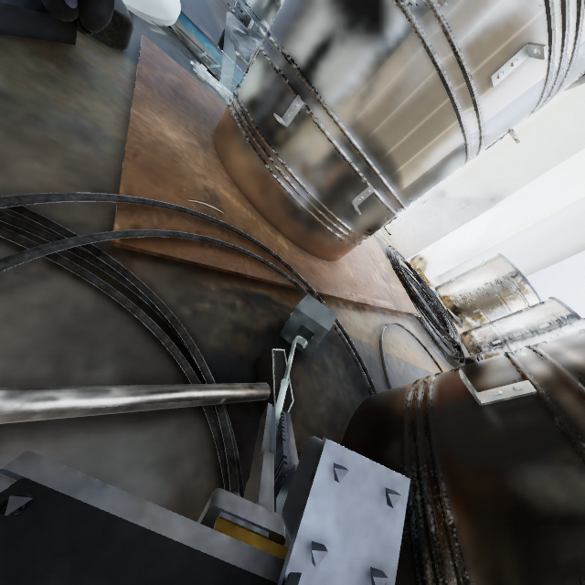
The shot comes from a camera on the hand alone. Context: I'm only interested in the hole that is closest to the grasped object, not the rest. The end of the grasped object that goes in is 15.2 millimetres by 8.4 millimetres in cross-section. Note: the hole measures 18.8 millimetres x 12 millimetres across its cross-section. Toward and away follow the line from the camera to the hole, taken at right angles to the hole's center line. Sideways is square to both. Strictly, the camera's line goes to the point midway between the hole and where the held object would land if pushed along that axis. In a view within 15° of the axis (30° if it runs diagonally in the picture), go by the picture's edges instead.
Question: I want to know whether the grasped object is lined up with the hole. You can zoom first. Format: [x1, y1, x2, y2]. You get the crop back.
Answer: [240, 310, 340, 410]
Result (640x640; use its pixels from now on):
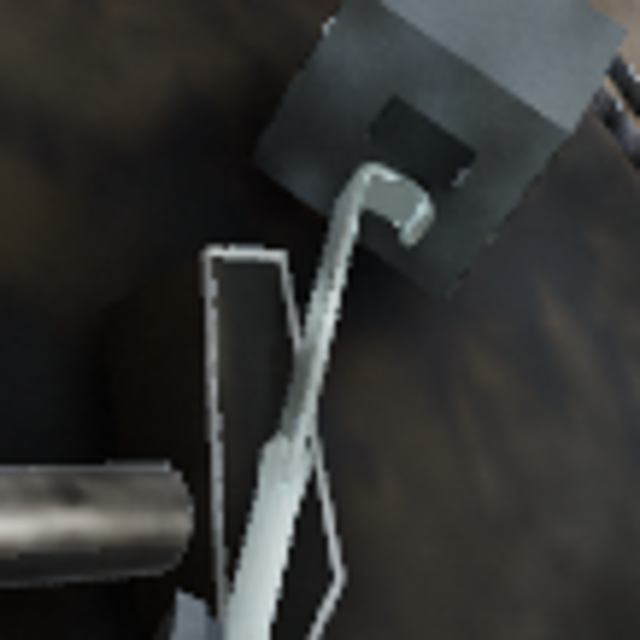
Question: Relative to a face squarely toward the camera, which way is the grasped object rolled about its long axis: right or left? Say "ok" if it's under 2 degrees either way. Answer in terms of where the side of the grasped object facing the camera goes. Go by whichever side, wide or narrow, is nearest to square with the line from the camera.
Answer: right
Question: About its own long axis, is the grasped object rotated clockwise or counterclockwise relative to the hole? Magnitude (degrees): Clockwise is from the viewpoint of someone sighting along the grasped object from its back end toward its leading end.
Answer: 0 degrees
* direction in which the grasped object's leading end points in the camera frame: [0.16, -0.43, 0.89]
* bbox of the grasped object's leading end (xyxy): [346, 157, 431, 221]
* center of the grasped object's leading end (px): (388, 189)
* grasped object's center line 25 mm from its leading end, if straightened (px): (329, 272)
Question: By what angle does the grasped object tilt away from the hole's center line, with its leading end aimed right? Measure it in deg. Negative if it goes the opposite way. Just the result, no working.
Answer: -15
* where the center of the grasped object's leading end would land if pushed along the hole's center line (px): (416, 151)
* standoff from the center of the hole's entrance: 13 mm
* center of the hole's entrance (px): (420, 145)
